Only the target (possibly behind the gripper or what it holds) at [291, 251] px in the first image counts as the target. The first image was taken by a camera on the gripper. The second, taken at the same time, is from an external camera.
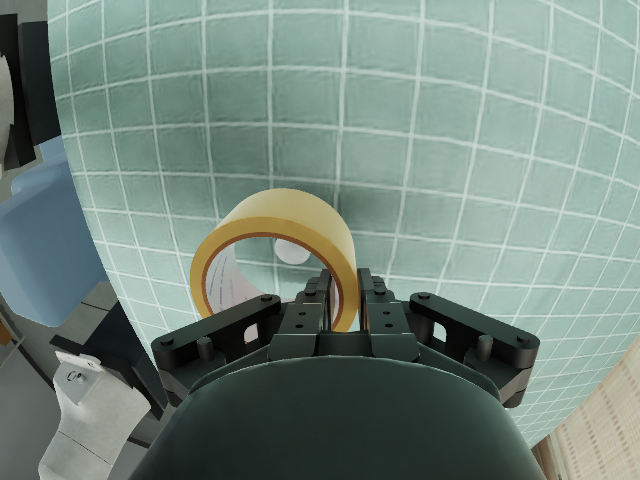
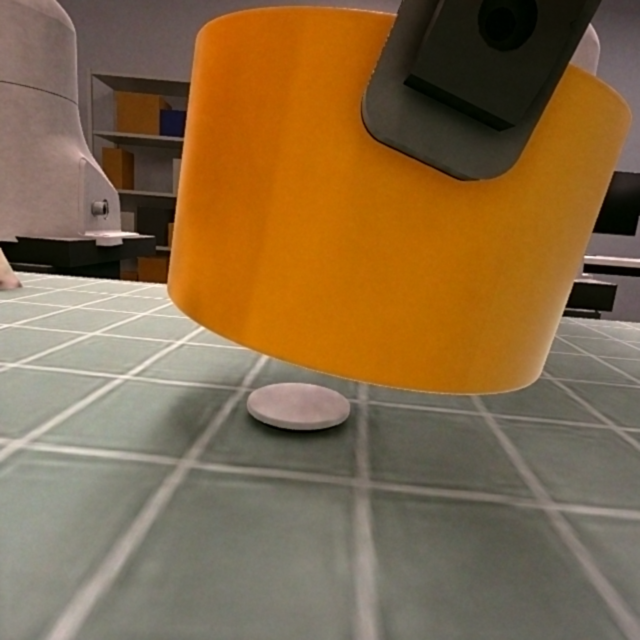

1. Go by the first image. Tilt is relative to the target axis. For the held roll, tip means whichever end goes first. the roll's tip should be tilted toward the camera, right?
yes

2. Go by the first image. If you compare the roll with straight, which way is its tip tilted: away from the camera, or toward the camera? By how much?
Away from the camera, 8.1 degrees

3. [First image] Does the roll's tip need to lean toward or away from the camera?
It needs to lean toward the camera.

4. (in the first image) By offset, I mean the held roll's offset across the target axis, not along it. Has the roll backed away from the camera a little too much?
No

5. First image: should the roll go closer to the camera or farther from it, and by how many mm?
farther from the camera, 12.2 mm

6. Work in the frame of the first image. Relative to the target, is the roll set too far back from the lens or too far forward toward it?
Too far forward toward the lens, 12.2 mm.
